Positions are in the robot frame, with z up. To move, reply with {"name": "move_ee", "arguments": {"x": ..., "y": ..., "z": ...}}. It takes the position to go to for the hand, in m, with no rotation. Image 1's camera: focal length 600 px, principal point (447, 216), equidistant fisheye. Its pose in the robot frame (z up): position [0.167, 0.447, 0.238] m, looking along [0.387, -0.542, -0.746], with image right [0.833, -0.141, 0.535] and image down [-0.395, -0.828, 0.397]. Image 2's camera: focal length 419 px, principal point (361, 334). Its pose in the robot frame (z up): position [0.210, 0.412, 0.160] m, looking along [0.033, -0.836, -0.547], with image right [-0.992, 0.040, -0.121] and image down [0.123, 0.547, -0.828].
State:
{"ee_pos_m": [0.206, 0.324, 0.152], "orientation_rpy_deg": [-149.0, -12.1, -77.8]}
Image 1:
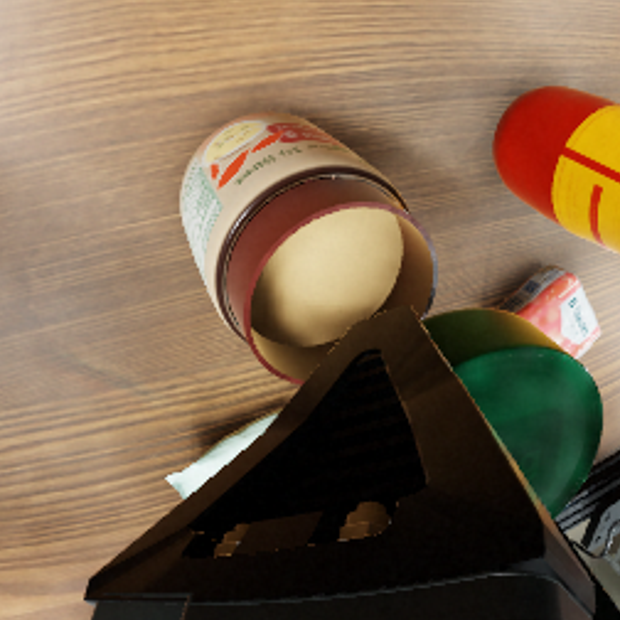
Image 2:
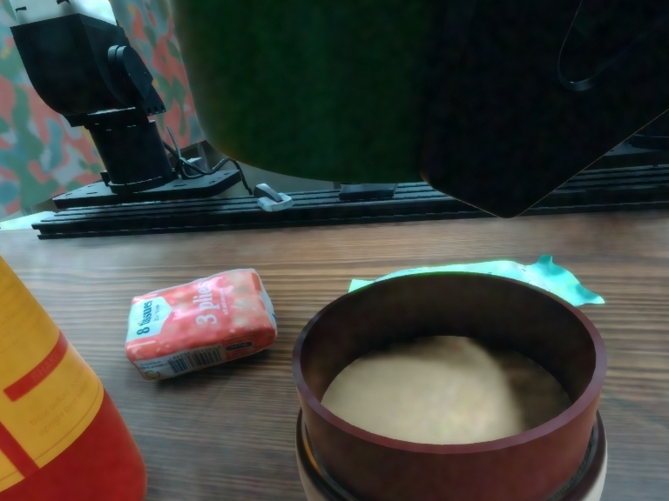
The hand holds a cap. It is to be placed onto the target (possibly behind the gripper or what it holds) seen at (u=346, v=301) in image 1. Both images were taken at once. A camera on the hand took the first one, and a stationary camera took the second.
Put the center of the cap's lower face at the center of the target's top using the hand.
{"name": "move_ee", "arguments": {"x": 0.201, "y": 0.344, "z": 0.112}}
